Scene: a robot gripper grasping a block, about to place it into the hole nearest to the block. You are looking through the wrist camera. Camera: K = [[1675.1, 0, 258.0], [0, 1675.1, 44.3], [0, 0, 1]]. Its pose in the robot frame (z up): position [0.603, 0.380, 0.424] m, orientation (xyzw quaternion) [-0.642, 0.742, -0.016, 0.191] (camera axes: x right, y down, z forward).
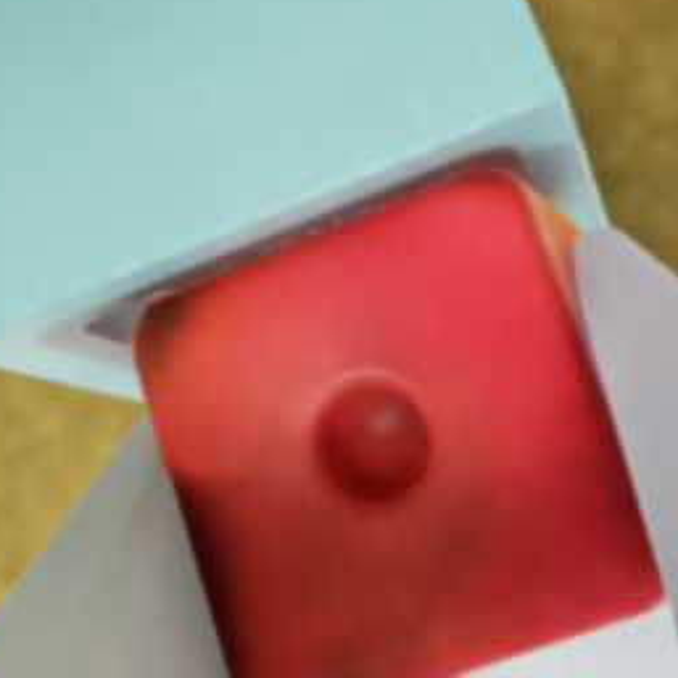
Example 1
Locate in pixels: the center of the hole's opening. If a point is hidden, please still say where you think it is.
[318, 278]
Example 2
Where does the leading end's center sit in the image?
[361, 256]
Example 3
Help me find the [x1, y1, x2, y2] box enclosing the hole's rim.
[72, 163, 522, 368]
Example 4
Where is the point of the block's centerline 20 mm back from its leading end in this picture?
[441, 486]
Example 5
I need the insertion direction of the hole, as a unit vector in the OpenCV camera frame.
[-0.32, -0.88, 0.35]
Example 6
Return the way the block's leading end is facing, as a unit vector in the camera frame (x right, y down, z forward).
[-0.30, -0.89, 0.35]
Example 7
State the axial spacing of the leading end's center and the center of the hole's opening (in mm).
0.5
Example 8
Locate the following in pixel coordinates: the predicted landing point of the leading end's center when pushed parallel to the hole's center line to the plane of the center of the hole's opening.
[359, 251]
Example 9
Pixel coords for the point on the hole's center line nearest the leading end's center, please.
[320, 284]
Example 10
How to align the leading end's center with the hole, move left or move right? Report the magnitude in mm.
4.2 mm left
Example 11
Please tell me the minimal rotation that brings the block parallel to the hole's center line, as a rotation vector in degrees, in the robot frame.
[0, 0, 1]
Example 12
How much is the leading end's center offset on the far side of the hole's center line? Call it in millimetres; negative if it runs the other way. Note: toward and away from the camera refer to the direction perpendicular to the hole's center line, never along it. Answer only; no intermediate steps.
-4.6
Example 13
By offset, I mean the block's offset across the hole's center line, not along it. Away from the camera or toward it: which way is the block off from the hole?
toward
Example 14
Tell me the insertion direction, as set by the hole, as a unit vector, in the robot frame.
[0.97, 0.23, 0.00]
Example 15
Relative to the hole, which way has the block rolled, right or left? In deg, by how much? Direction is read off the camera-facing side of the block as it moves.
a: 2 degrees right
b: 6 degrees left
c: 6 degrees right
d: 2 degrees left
b
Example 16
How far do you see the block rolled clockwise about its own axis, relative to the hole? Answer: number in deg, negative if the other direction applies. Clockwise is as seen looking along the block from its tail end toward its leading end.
-6
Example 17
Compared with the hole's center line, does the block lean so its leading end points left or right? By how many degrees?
1 degree right
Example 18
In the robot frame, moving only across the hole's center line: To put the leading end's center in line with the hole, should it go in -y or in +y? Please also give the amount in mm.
4.7 mm +y
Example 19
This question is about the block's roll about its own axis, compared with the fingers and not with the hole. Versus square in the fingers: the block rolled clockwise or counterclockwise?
counterclockwise
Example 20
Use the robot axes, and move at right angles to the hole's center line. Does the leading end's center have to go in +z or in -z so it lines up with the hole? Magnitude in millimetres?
3.9 mm -z
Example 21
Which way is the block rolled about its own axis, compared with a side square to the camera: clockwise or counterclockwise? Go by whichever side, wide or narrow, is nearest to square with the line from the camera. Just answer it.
counterclockwise
